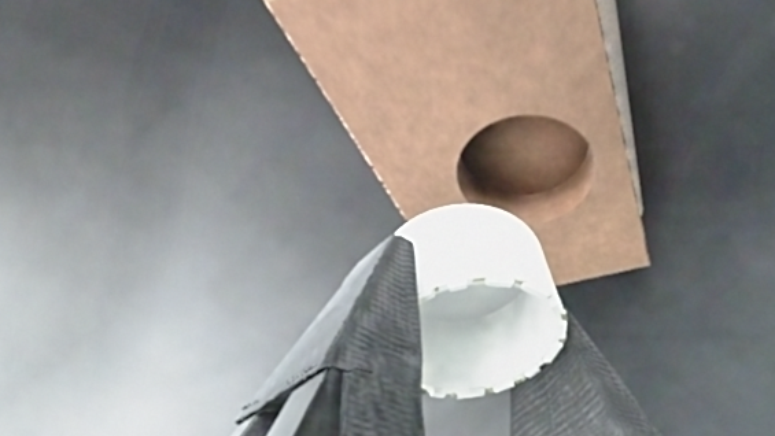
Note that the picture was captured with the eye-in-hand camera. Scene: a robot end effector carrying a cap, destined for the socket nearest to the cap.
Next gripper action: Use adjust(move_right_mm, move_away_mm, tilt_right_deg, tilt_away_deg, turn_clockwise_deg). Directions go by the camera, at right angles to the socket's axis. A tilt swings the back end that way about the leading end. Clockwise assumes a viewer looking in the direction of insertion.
adjust(13.4, 2.4, -10, 3, 0)

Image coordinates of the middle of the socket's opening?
(525, 174)

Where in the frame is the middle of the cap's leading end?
(460, 265)

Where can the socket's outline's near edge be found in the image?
(528, 114)

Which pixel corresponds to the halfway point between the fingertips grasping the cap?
(475, 278)

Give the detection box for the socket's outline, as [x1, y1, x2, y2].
[456, 114, 595, 224]

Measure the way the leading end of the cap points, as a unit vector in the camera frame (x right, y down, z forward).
[-0.17, -0.68, 0.71]

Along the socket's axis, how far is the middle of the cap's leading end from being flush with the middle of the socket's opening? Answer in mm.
29.1 mm

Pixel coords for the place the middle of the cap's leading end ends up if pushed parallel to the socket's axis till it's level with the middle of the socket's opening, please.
(465, 166)

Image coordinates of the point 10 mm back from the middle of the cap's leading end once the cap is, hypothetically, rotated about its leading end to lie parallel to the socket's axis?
(457, 309)
